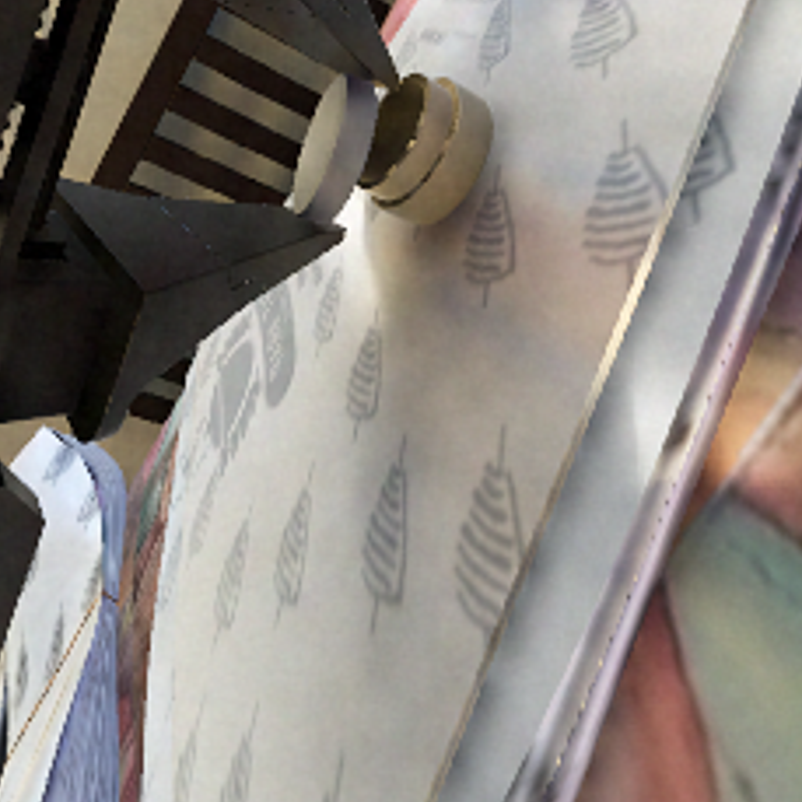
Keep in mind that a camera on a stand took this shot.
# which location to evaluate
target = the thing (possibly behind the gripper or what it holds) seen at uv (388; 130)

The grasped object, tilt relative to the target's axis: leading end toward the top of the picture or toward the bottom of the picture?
Up
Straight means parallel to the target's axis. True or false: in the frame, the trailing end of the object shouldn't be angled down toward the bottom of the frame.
True
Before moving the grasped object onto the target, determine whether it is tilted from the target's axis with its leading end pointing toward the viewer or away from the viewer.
Toward
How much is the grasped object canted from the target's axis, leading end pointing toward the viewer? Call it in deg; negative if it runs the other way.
5.8
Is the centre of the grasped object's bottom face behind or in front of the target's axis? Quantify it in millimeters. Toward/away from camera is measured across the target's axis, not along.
Hard to tell from this view: somewhere between 1 mm in front and 9 mm behind. I'd look again from closer, or from another side.
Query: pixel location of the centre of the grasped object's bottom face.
(346, 153)
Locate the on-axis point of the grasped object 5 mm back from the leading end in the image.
(329, 147)
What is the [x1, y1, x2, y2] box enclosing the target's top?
[352, 72, 429, 189]
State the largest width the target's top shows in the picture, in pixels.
130
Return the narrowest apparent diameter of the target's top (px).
52
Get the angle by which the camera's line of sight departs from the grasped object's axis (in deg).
75.6
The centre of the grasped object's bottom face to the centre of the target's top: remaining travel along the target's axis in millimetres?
6 mm
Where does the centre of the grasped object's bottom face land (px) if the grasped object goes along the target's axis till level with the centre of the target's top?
(364, 162)
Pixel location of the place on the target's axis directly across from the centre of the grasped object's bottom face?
(369, 120)
